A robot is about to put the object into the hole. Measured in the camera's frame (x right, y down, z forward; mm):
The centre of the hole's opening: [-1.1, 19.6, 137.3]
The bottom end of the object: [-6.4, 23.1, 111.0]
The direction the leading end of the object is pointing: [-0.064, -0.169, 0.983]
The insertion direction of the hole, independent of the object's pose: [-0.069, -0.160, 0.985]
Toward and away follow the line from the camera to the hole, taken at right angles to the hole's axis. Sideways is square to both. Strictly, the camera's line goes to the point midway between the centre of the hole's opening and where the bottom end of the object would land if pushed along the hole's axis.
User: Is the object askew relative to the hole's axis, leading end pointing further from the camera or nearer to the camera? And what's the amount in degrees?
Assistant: nearer, 1 degree

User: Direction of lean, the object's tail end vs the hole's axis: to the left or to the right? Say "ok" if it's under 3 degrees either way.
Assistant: ok

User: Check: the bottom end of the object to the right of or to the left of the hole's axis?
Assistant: left

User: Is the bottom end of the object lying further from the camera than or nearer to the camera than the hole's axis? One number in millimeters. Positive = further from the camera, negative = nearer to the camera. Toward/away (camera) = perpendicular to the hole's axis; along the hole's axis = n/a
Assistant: -1.5
